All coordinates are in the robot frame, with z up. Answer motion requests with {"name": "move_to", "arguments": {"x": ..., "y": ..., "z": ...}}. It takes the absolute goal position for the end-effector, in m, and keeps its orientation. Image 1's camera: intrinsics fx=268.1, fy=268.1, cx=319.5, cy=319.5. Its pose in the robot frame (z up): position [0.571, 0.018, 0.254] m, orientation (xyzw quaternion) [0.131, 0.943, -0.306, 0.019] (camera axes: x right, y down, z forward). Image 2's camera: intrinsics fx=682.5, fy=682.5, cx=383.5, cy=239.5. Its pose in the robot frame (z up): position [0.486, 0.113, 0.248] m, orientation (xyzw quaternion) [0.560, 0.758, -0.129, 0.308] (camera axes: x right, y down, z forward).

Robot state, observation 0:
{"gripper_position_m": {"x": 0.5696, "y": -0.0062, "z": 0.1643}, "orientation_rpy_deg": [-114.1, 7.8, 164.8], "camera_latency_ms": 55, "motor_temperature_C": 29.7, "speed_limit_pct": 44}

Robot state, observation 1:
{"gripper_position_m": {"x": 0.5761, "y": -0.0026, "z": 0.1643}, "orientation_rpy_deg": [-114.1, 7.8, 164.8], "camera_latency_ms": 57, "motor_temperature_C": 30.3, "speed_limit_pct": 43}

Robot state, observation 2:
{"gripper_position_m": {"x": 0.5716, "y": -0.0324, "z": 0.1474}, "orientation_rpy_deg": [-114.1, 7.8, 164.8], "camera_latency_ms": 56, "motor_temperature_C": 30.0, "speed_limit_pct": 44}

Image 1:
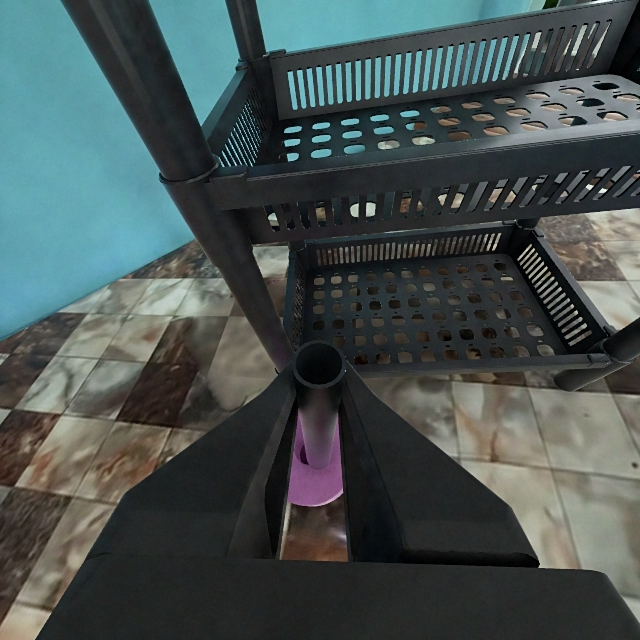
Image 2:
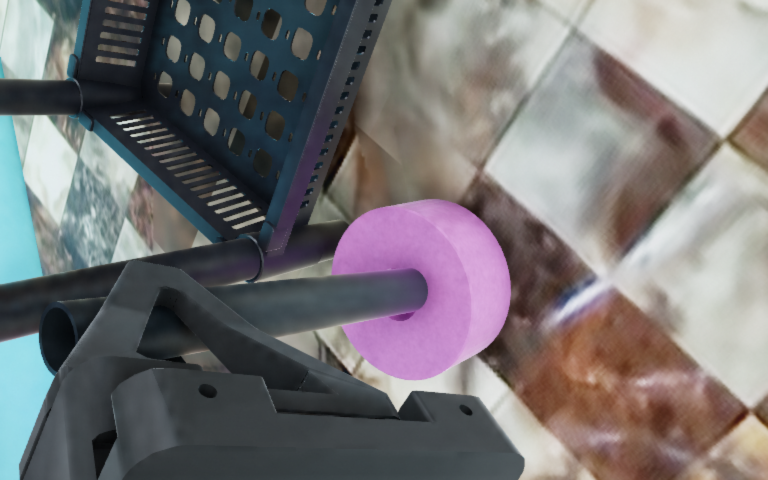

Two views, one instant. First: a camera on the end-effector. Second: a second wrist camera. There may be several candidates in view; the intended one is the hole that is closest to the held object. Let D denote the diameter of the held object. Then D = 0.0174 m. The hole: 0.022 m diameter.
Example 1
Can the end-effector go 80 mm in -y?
{"name": "move_to", "arguments": {"x": 0.5716, "y": -0.1124, "z": 0.1474}}

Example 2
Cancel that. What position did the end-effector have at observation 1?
{"x": 0.5761, "y": -0.0026, "z": 0.1643}

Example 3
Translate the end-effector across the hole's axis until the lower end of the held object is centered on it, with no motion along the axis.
{"name": "move_to", "arguments": {"x": 0.5782, "y": -0.0406, "z": 0.1474}}
